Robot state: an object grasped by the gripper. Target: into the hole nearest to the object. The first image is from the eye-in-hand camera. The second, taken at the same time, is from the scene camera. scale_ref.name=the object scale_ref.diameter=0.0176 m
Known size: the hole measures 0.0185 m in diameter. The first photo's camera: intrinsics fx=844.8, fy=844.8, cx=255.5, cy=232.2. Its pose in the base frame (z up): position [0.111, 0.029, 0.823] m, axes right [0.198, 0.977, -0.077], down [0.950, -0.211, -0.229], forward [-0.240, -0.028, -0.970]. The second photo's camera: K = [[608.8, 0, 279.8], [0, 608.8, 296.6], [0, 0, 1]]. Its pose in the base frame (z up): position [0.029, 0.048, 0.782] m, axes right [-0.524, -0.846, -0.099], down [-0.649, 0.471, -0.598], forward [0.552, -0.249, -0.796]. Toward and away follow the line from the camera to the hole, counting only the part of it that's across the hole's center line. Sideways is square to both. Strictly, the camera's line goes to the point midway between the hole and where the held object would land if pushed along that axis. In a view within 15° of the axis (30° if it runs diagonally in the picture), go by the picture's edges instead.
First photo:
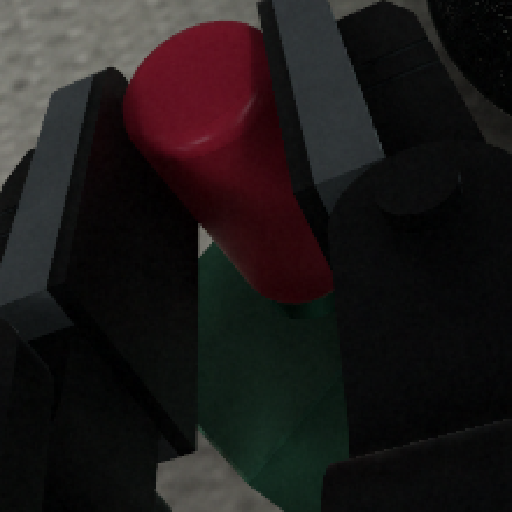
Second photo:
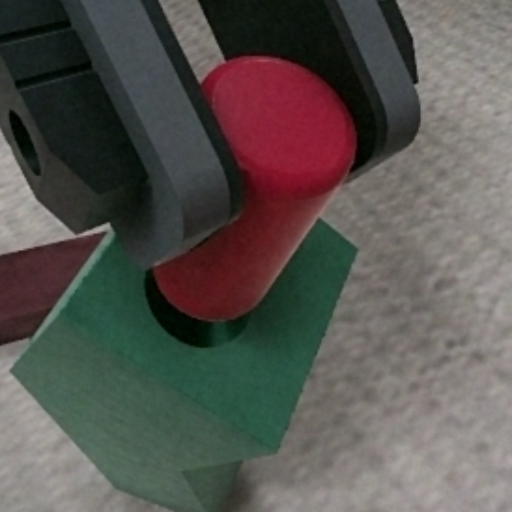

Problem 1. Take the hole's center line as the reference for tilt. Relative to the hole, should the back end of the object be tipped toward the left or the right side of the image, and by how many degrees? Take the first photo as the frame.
Toward the left side, 5 degrees
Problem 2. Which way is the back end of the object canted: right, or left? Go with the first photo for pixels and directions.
It's canted right.
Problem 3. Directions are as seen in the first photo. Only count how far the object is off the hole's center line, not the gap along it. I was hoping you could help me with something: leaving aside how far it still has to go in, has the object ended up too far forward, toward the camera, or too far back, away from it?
forward
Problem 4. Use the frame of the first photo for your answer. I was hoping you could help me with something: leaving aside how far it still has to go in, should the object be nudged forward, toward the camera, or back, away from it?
back
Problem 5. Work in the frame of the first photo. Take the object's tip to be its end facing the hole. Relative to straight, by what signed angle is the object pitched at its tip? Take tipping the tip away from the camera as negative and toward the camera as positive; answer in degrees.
-14°
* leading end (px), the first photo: (306, 248)
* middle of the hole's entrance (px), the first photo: (322, 262)
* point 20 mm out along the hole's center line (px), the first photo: (241, 170)
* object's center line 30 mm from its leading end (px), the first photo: (211, 107)
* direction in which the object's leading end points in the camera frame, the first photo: [0.38, 0.51, 0.78]
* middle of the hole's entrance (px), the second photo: (201, 290)
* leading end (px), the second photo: (210, 270)
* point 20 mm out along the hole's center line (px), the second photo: (267, 243)
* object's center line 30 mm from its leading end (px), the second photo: (268, 144)
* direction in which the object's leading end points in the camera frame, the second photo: [-0.31, 0.41, 0.86]
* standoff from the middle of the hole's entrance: 5.2 mm
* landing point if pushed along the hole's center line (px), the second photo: (195, 281)
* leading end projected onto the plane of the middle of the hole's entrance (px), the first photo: (325, 270)
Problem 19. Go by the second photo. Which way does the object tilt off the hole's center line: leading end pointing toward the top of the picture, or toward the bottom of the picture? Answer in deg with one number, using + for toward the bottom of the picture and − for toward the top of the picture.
+13
